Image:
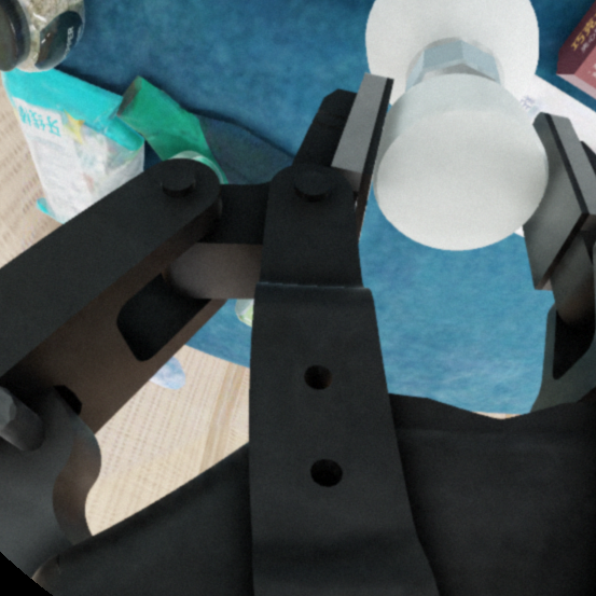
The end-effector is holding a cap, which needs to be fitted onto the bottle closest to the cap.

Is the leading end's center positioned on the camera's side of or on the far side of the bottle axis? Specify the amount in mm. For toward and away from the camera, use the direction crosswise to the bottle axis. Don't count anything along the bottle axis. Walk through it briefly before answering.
Leading end at (456, 146), bottle at (456, 106)
Gap along the axis ≈ 26.5 mm
Pushed straight on, it lands at (453, 92)
Its miss has a component of 13.5 px towards the camera
Scale that way ≈ 3.04 px/mm
Offset = 13.5 / 3.04 = 4.4 mm
So: camera's side, 4.4 mm
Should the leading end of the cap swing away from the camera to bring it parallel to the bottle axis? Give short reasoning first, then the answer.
If it were straight, the cap would be seen about 35° from end-on
It's seen about 29° from end-on
Its back end leans 35 - 29 = 6° towards the camera, so its leading end points away from the camera
So: no
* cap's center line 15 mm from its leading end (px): (461, 181)
